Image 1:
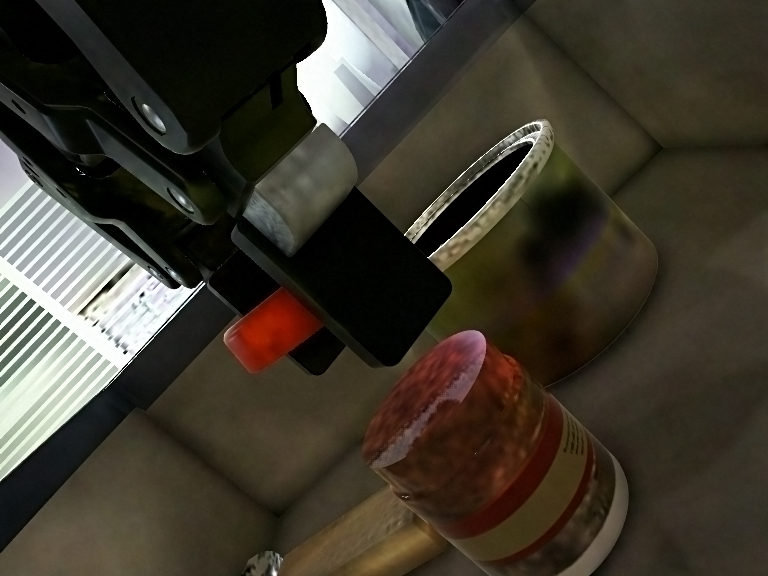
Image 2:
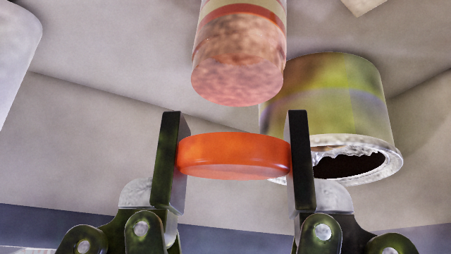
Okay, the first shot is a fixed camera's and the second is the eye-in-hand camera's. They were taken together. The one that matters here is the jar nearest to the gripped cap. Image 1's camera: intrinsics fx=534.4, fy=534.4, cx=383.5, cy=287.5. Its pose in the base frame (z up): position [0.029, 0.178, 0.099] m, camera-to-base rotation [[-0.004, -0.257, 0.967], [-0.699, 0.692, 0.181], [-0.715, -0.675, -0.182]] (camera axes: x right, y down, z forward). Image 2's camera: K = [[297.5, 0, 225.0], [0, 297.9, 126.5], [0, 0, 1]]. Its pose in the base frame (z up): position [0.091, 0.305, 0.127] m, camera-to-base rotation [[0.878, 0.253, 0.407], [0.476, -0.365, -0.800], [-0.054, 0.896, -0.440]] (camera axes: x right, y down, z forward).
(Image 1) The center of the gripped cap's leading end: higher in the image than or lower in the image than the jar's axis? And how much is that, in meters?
higher, 0.0003 m

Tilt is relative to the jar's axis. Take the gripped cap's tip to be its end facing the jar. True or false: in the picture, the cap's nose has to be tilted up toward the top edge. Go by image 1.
True

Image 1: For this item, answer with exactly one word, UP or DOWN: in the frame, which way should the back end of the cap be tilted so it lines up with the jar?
DOWN

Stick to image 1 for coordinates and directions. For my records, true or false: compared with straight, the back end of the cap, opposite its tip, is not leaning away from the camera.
False
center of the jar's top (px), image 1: (421, 395)
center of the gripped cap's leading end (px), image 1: (329, 309)
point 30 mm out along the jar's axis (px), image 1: (326, 308)
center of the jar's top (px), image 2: (236, 83)
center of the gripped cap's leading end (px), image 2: (234, 146)
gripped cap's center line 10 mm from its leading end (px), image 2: (233, 172)
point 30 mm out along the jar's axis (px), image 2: (233, 148)
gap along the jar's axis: 0.0292 m
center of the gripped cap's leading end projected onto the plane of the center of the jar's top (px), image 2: (237, 84)
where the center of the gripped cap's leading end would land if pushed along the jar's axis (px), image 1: (421, 393)
